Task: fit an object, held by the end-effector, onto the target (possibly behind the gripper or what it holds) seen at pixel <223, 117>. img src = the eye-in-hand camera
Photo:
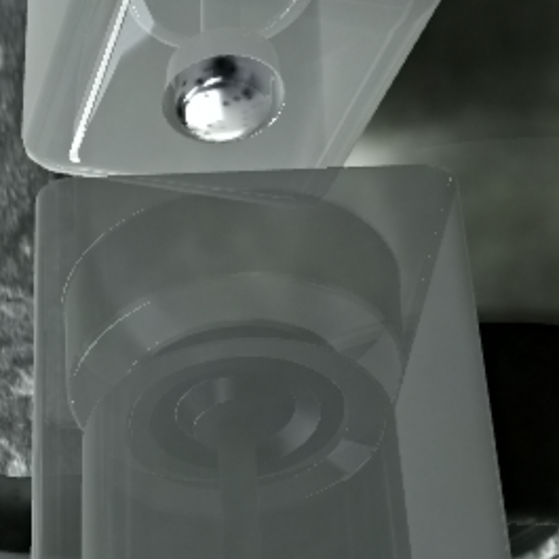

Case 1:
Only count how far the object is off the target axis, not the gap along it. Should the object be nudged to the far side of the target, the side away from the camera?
Yes

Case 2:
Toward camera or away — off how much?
4.4 mm toward the camera.

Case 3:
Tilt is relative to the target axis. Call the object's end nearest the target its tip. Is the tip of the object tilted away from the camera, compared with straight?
Yes

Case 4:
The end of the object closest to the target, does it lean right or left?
It leans left.

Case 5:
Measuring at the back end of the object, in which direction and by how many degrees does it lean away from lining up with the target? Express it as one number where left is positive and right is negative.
-2°
